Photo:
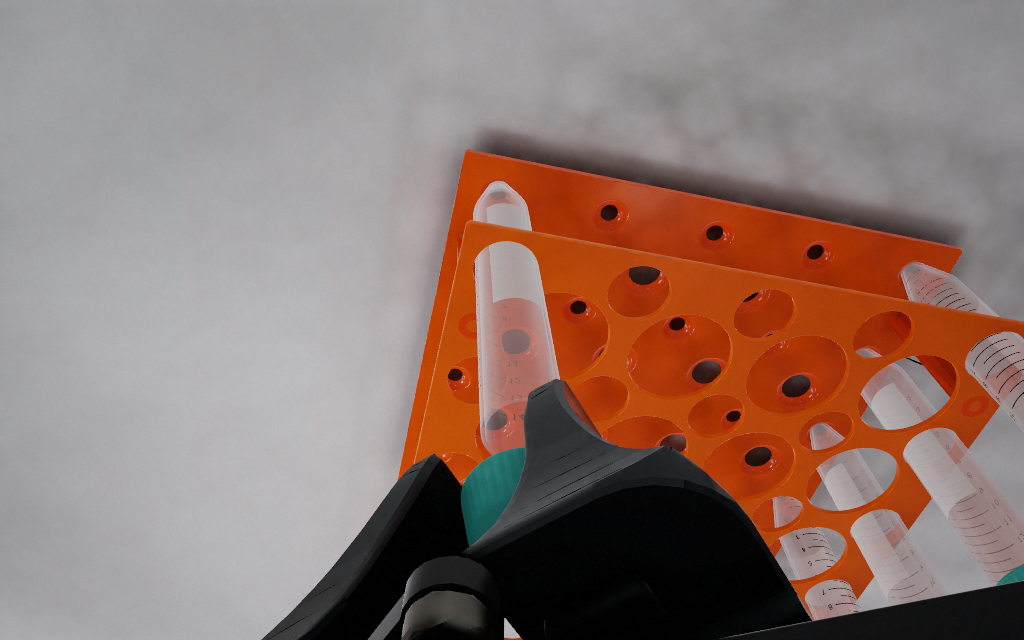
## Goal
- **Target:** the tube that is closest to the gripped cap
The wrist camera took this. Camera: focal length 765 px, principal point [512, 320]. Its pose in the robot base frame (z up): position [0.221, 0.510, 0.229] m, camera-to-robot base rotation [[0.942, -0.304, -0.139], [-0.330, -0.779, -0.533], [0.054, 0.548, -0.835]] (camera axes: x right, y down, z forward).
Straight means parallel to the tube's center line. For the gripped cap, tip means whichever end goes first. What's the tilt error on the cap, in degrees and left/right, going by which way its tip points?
5° left

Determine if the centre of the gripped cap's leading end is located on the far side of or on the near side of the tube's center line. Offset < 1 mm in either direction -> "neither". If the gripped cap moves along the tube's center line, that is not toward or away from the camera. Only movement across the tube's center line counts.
Far side

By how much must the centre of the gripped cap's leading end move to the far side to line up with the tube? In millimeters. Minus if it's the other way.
-2

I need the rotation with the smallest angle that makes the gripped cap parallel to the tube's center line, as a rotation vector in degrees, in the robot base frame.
[0, -5, 0]

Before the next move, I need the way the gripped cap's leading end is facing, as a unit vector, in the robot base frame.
[-0.08, -0.01, -1.00]

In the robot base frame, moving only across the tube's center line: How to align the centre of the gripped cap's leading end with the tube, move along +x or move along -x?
+x
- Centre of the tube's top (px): [524, 432]
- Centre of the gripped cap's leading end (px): [520, 492]
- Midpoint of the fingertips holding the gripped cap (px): [516, 465]
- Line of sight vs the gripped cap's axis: 45°
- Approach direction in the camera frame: [-0.05, -0.55, 0.83]
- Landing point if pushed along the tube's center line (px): [515, 440]
